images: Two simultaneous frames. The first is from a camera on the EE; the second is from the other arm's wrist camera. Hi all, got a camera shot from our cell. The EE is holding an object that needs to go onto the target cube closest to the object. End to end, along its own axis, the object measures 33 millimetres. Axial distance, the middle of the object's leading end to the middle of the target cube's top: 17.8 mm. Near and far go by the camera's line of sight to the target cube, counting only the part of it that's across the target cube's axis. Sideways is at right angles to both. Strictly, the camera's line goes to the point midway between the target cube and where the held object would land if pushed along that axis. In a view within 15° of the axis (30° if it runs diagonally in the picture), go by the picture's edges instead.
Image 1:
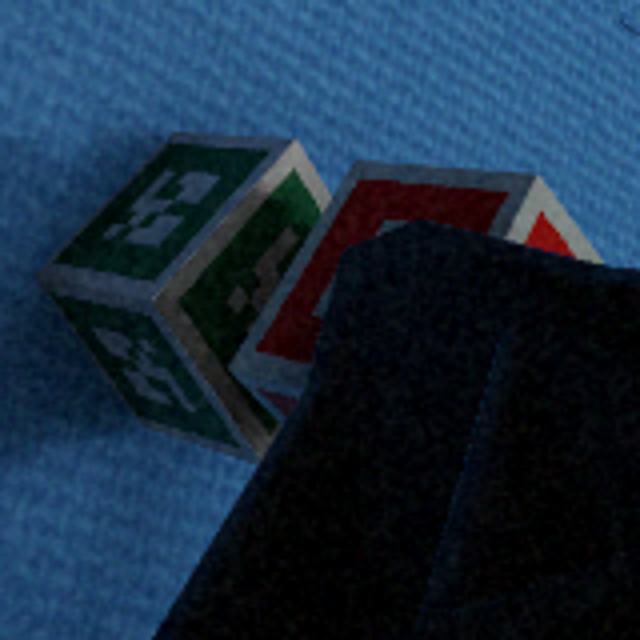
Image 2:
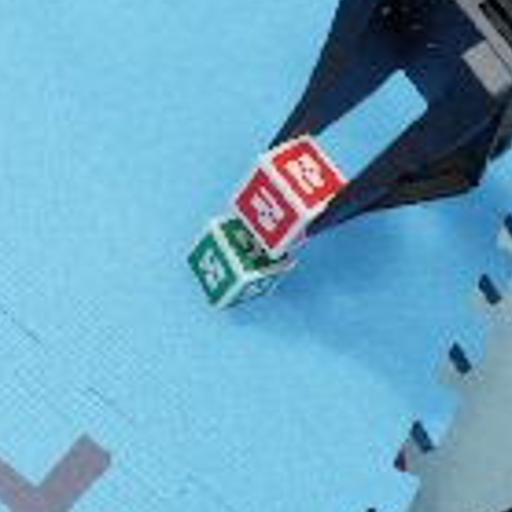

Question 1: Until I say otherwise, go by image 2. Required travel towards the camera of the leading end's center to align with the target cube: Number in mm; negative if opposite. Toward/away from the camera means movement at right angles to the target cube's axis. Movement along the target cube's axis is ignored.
+2.3
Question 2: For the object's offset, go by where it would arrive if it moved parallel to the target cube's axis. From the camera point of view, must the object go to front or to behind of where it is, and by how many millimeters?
To front, 2.3 mm
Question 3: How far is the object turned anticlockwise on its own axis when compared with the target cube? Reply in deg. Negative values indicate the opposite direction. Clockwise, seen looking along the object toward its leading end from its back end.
+9
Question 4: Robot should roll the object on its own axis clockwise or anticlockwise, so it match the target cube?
clockwise
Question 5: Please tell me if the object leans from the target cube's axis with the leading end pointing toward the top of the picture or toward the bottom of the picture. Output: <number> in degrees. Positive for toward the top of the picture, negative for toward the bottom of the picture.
-1
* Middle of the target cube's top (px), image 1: x=282, y=298
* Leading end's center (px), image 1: x=360, y=331
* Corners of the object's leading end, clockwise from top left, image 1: x=354, y=158, x=471, y=299, x=365, y=509, x=225, y=368
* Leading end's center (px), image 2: x=273, y=216
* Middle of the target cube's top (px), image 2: x=253, y=241
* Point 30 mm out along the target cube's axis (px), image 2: x=283, y=204
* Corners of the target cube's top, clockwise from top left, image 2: x=208, y=219, x=261, y=202, x=297, y=262, x=244, y=282
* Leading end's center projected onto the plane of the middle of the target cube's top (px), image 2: x=256, y=238
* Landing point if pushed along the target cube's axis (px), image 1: x=276, y=314
